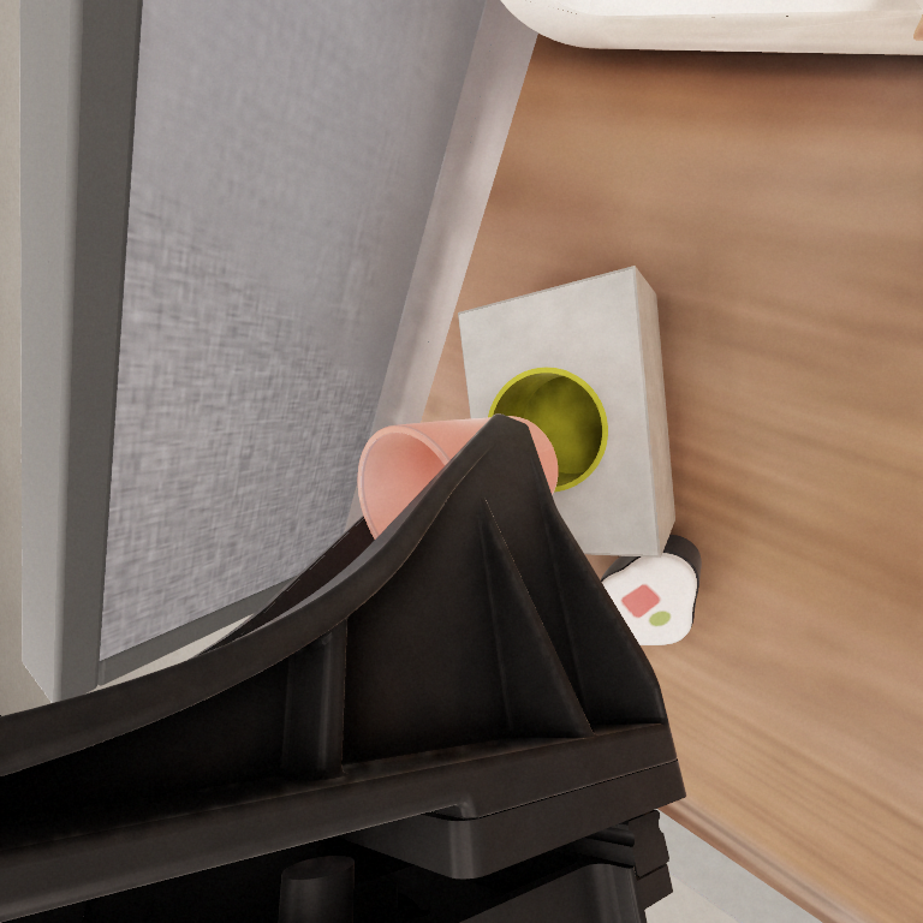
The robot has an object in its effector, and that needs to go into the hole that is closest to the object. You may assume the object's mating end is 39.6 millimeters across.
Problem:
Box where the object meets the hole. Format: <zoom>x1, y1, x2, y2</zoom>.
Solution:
<zoom>360, 310, 660, 610</zoom>
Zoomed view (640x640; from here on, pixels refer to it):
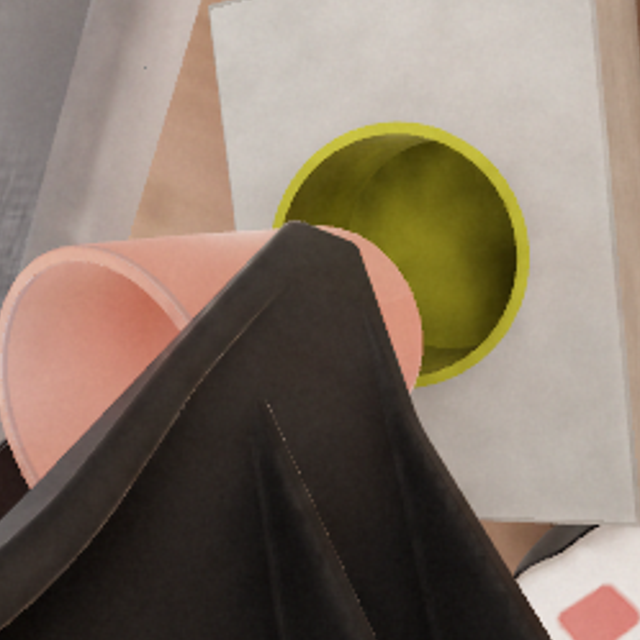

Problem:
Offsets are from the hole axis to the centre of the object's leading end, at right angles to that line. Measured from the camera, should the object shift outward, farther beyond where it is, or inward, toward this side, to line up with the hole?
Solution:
Inward

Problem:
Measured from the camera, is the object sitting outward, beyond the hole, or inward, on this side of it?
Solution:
Outward

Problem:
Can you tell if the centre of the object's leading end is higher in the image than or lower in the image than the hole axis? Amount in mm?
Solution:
lower, 8.1 mm

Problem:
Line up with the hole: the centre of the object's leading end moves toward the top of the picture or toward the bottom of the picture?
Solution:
up

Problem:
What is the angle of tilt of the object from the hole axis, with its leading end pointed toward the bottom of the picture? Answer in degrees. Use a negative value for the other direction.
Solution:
-2.1

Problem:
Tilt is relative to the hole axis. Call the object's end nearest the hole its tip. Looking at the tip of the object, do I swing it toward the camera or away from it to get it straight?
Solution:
Away
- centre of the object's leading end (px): (338, 326)
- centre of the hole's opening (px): (390, 258)
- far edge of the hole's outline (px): (284, 292)
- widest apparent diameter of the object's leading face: 201 px
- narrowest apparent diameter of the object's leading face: 159 px
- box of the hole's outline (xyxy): [279, 133, 516, 377]
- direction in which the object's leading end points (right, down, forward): [0.66, -0.23, 0.72]
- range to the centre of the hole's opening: 16.2 cm
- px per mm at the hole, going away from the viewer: 5.9
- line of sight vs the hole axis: 20.2°
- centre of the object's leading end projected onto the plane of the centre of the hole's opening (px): (354, 320)
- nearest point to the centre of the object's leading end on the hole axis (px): (375, 262)
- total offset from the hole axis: 12.3 mm
